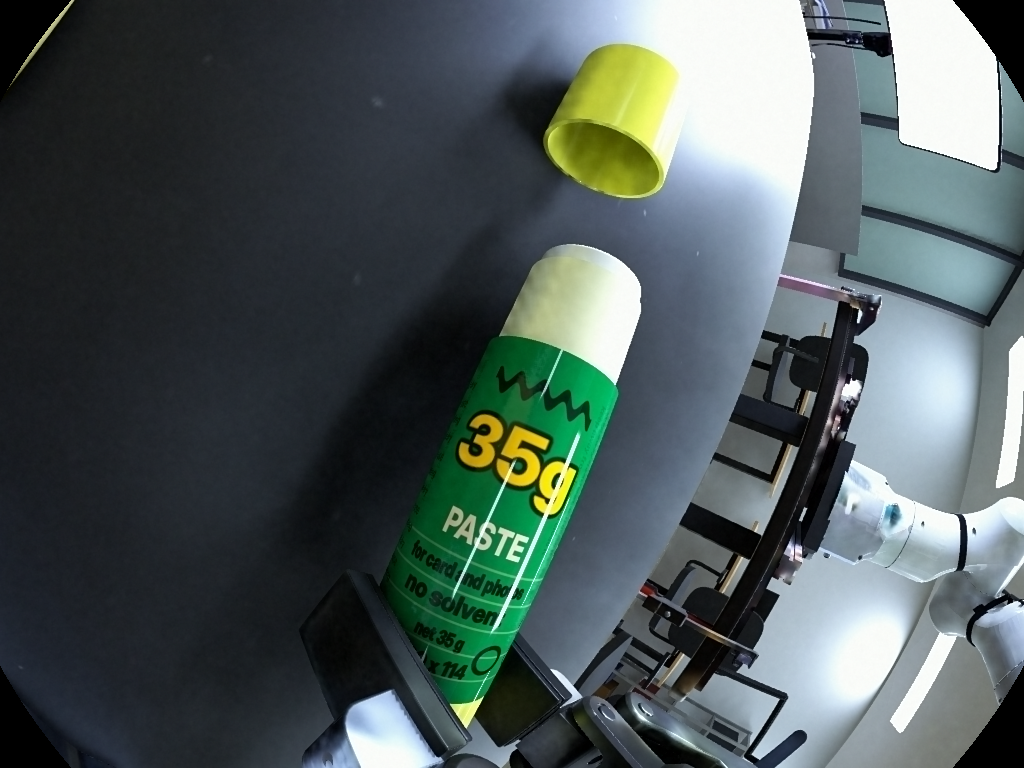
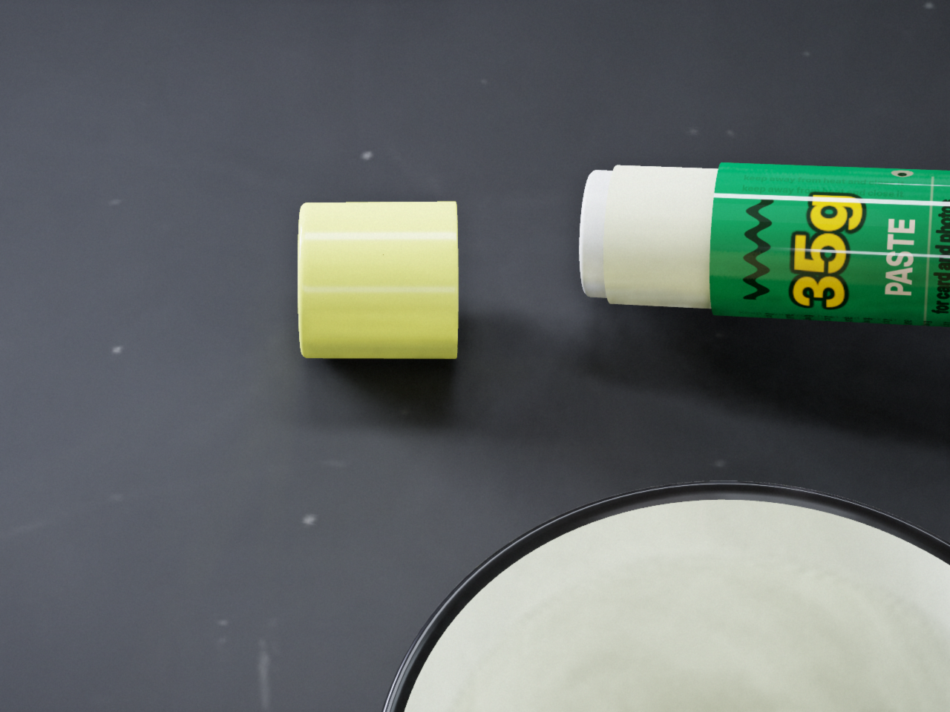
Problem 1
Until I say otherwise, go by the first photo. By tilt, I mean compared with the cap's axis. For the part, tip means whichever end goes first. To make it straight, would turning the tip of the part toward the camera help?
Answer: Yes
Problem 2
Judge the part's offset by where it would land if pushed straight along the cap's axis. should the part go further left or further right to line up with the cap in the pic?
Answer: further left
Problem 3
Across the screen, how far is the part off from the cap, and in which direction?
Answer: 8 mm to the right
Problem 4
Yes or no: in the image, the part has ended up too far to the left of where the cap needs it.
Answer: No
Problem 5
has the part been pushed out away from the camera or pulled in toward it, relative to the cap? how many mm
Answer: pushed out away from the camera, 8 mm
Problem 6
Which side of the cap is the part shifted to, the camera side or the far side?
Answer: The far side, 8 mm.
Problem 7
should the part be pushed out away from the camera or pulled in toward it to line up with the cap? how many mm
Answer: pulled in toward the camera, 8 mm
